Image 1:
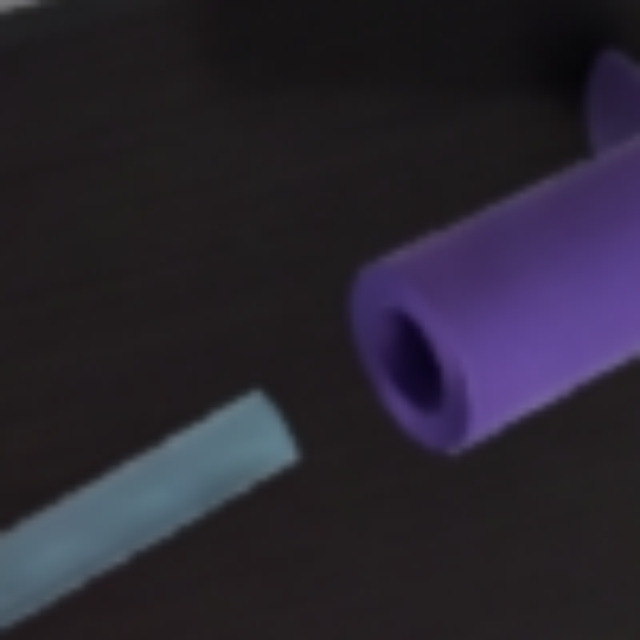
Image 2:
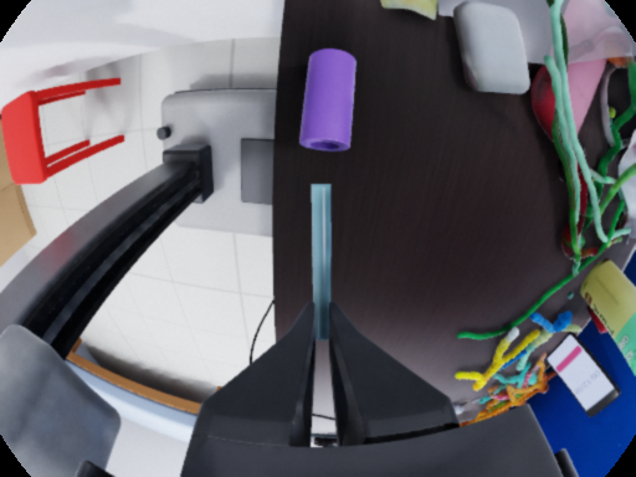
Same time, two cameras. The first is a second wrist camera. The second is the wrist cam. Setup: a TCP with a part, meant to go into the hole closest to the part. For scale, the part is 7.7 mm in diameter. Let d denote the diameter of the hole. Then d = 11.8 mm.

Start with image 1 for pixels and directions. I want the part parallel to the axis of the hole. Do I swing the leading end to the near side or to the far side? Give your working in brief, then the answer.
If it were straight, the part would be seen about 68° from end-on
It's seen about 74° from end-on
Its rear end leans 74 - 68 = 6° to the far side, so its leading end points to the near side
Answer: Far side

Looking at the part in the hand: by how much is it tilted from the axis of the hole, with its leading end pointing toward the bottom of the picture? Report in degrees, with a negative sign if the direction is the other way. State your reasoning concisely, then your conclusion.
Leading end at [273, 426]
20 mm back along its center line: [93, 529]
If it were straight, that would be at [91, 516]
The difference has a component of 12.3 px toward the bottom of the picture
At about 10.85 px/mm, that's 12.3 / 10.85 = 1.1 mm
Its rear end leans asin(1.1 / 20) = 3° that way, so its leading end points toward the top of the picture
Answer: -3
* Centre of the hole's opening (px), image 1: [408, 360]
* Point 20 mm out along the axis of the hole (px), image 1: [238, 446]
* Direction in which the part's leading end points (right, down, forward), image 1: [0.86, -0.48, 0.19]
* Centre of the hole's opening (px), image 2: [324, 145]
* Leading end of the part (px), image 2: [321, 184]
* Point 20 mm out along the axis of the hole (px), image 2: [320, 194]
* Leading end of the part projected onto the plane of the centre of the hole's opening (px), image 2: [324, 145]
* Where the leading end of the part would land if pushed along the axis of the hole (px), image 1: [406, 359]
